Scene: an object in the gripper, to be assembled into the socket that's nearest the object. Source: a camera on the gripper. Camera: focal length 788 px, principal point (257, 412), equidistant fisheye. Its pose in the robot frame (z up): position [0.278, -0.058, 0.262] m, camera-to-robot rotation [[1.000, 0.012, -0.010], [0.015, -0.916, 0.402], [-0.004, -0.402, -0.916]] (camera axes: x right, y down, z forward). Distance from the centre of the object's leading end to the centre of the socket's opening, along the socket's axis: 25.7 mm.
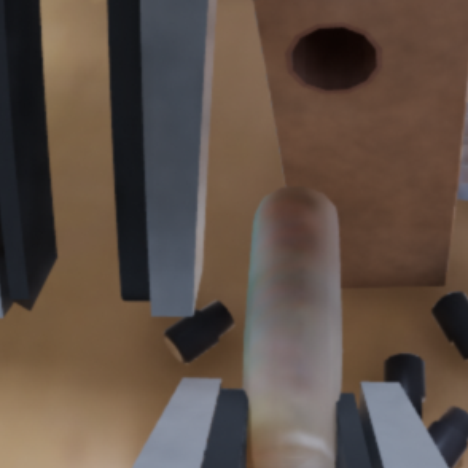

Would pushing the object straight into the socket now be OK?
Not yet. Tilt the object's tail end 12° away from the camera, pivoting on its leading end. Shift the object 5.2 mm right and 3.5 mm toward the camera. Then push it straight in.
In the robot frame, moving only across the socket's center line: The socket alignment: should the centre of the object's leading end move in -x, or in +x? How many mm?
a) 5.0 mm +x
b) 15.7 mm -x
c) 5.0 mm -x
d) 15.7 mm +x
a
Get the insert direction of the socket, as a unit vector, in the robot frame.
[0.02, 1.00, 0.00]
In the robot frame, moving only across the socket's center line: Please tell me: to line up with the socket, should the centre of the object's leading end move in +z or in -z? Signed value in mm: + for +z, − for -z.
3.8
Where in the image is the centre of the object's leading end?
(296, 212)
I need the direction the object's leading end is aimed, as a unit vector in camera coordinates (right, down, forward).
[0.05, -0.81, 0.58]
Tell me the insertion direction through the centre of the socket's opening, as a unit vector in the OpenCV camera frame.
[0.04, -0.92, 0.40]
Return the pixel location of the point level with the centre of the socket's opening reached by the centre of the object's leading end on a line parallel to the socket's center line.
(298, 77)
